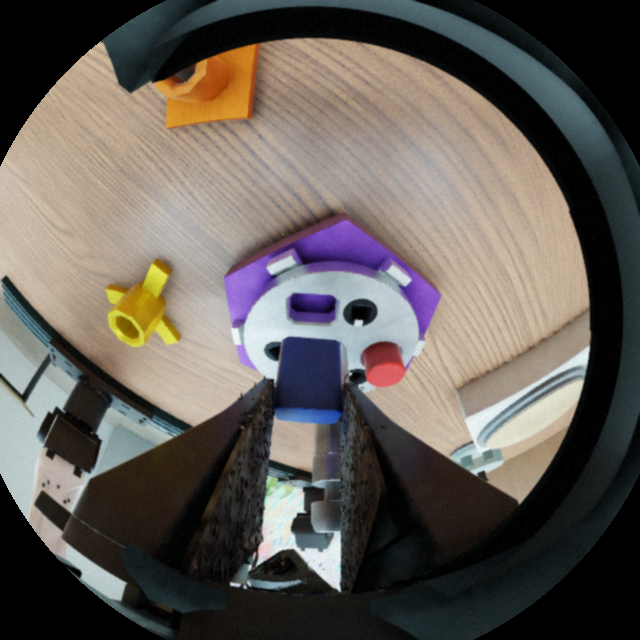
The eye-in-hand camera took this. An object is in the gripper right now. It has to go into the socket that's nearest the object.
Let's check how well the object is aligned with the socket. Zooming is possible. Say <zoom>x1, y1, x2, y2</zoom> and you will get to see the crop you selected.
<zoom>220, 220, 460, 460</zoom>
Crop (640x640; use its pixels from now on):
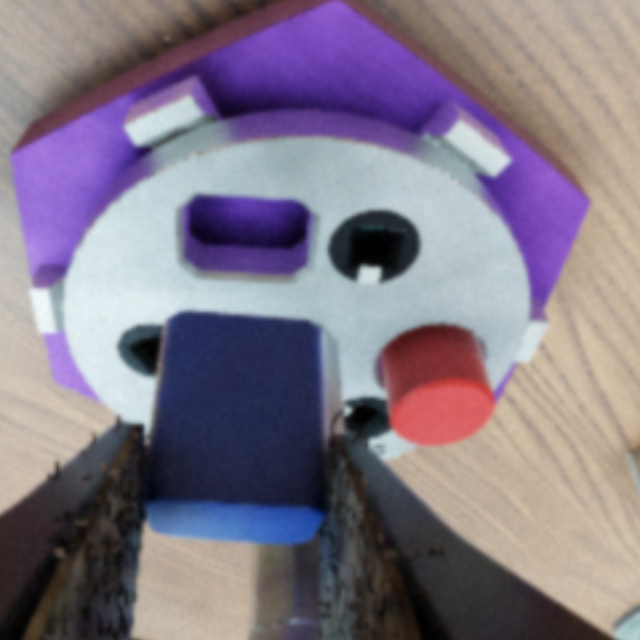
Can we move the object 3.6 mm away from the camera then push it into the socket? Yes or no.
No. Swing the object's back end 10 degrees toward the camera, pivoting on its leading end. Twist it 2 degrees counterclockwise, as seen from its back end. Then make that move, and push it straight in.
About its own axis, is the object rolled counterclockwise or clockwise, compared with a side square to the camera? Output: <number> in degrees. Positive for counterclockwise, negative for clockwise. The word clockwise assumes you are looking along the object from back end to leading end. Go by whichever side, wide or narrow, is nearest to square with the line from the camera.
-2
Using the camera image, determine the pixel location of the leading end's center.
[242, 343]
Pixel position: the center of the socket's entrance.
[246, 240]
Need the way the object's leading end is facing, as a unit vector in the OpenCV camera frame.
[0.02, -0.77, 0.64]
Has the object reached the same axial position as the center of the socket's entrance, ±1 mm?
no
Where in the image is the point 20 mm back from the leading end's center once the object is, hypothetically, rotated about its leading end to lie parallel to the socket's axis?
[237, 440]
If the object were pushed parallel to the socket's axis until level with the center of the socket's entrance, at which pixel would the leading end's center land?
[249, 227]
